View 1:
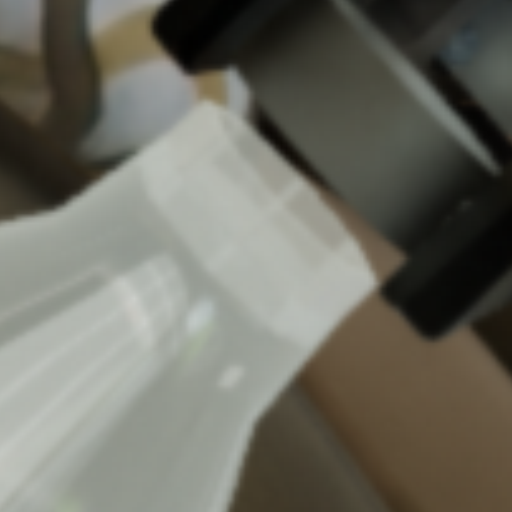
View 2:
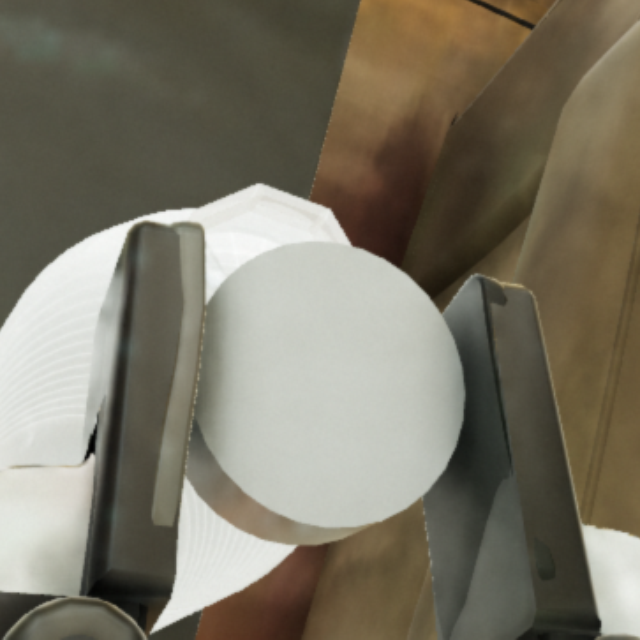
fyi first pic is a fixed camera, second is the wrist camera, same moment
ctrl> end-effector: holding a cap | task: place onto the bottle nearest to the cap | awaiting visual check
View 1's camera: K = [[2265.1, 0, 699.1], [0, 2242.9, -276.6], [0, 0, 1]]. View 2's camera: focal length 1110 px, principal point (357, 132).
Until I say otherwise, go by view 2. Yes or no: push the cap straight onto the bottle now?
No. Move the cap 0.003 m left and 0.016 m up in the image. Then guide it straight on.
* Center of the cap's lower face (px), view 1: (326, 156)
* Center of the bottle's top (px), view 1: (291, 191)
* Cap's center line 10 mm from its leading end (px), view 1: (397, 90)
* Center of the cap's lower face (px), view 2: (298, 405)
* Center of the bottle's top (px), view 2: (272, 277)
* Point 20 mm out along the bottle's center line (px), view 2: (324, 209)
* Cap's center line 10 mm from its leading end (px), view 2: (326, 381)
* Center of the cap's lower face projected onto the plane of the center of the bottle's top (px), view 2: (291, 411)
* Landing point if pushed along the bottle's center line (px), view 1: (306, 174)
